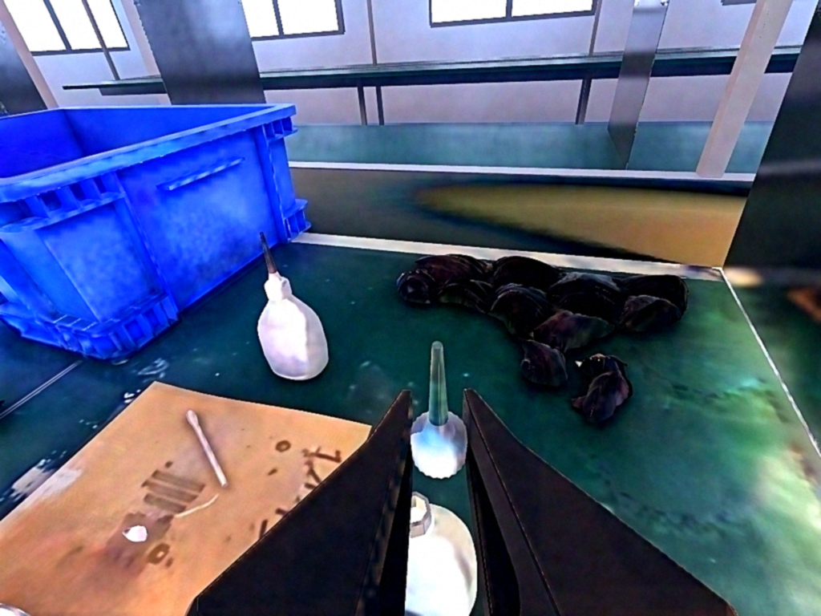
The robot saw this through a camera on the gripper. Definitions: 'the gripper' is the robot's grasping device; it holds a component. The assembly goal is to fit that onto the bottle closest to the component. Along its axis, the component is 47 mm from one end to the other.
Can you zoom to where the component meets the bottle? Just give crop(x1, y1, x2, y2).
crop(310, 300, 560, 550)
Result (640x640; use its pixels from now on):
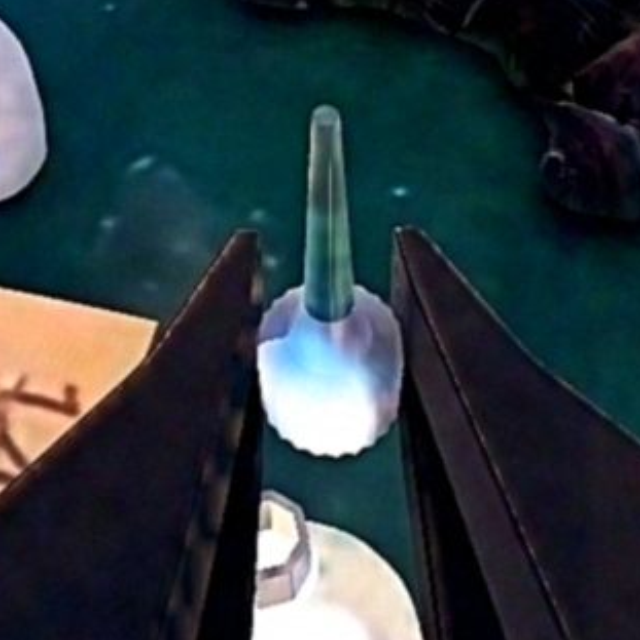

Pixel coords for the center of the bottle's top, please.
[263, 534]

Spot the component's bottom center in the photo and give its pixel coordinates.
[330, 386]

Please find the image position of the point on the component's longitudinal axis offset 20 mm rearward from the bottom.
[328, 291]

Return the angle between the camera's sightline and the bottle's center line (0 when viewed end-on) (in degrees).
28

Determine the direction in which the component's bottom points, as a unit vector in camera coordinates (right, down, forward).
[0.06, 0.73, 0.68]

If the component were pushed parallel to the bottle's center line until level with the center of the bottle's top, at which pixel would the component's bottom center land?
[334, 538]

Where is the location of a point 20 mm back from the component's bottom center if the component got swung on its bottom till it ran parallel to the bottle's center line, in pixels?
[327, 269]

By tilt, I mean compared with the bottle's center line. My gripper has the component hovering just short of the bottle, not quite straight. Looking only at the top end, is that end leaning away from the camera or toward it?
Toward the camera.

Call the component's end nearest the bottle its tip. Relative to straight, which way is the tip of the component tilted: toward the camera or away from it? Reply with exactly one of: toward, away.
away

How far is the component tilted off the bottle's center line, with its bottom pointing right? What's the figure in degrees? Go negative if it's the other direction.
0

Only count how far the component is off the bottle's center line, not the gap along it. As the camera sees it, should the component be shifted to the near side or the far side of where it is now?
the far side

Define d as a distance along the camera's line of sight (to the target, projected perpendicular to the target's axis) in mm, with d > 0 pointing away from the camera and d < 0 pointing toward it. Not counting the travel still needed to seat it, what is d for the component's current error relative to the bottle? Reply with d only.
-1.1
